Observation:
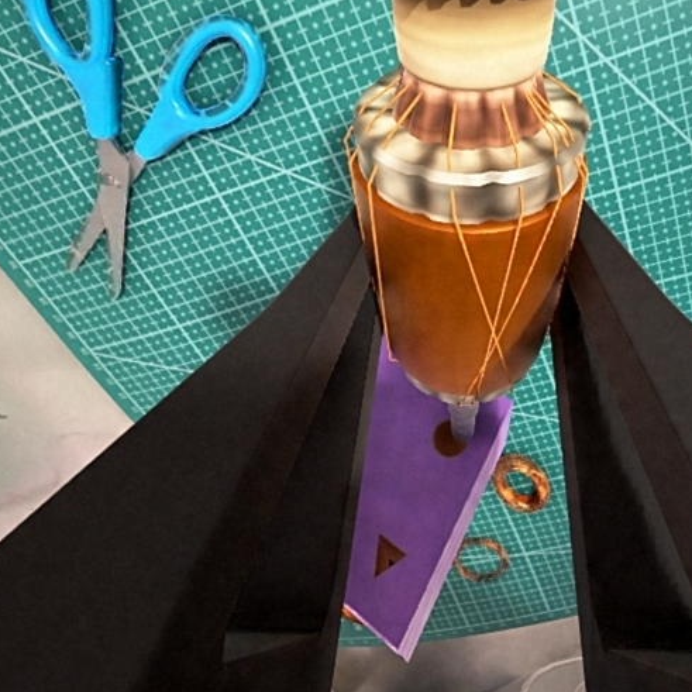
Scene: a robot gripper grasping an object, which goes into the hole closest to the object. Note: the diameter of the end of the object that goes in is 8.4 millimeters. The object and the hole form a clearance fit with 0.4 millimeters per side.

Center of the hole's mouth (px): (449, 438)
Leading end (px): (462, 430)
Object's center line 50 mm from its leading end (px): (465, 340)
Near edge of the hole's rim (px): (449, 456)
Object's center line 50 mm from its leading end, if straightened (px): (466, 336)
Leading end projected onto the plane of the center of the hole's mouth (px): (462, 431)

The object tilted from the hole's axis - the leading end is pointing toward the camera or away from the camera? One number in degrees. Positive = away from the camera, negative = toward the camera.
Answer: 1.2

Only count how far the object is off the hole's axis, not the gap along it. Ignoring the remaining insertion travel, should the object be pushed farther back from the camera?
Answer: No.

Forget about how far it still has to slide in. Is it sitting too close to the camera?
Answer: No

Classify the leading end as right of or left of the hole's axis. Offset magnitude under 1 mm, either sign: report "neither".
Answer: Right

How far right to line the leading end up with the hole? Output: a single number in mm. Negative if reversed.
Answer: -3.7

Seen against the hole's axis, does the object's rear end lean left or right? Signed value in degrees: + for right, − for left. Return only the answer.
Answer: -0.3
